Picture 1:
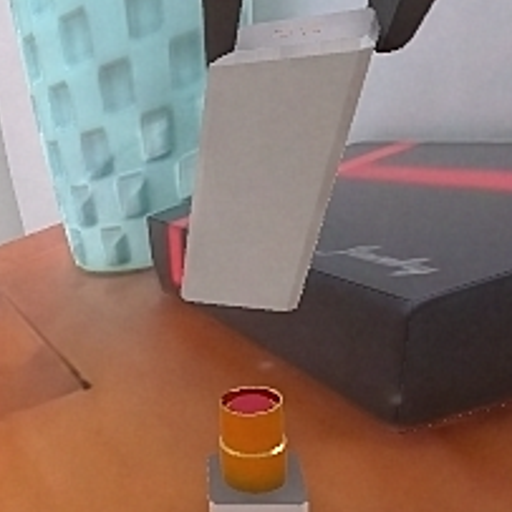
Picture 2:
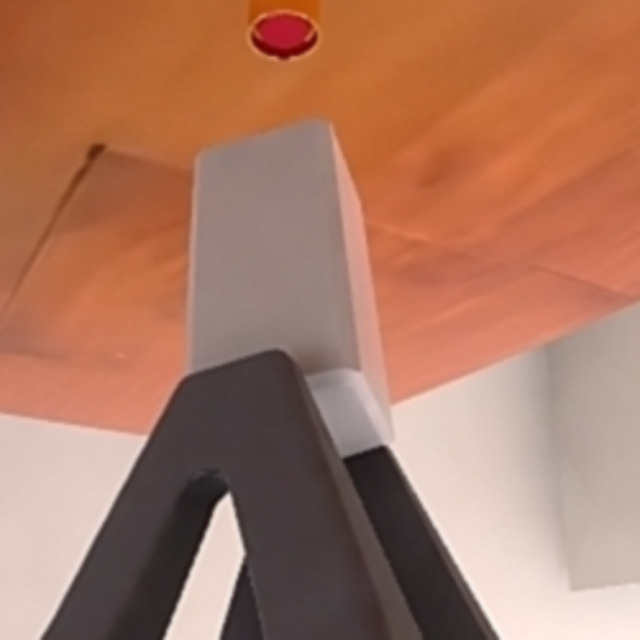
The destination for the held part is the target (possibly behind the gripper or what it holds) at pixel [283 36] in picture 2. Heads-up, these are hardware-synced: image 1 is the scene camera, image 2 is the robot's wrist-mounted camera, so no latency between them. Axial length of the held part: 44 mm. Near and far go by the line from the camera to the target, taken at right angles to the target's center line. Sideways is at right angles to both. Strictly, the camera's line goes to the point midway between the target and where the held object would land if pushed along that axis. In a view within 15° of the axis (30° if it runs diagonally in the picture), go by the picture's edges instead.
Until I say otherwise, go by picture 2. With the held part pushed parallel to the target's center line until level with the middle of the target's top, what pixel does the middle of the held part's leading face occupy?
[282, 36]
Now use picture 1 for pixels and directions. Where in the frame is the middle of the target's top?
[250, 400]
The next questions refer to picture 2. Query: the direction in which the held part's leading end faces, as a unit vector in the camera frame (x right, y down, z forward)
[-0.09, -0.77, 0.64]
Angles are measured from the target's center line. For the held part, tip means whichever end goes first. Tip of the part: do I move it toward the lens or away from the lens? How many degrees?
Toward the lens, 15°
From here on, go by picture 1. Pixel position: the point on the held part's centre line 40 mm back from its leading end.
[291, 59]
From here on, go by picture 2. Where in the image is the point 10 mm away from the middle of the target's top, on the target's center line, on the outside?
[283, 79]
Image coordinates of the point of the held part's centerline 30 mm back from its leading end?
[289, 342]
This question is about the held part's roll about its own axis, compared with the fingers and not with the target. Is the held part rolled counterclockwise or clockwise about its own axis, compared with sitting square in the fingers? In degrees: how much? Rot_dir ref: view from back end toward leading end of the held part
clockwise, 13 degrees
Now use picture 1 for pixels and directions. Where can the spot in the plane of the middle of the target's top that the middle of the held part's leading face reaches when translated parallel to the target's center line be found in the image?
[250, 400]
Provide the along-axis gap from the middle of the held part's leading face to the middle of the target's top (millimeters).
30.8 mm
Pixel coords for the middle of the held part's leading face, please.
[244, 279]
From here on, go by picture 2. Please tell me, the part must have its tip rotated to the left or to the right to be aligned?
To the right.
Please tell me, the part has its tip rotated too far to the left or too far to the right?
Too far to the left.
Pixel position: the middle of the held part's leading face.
[280, 183]
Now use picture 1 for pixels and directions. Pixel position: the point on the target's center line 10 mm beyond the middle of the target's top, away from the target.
[248, 364]
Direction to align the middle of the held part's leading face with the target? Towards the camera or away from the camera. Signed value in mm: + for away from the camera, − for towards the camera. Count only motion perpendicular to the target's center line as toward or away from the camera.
-0.2
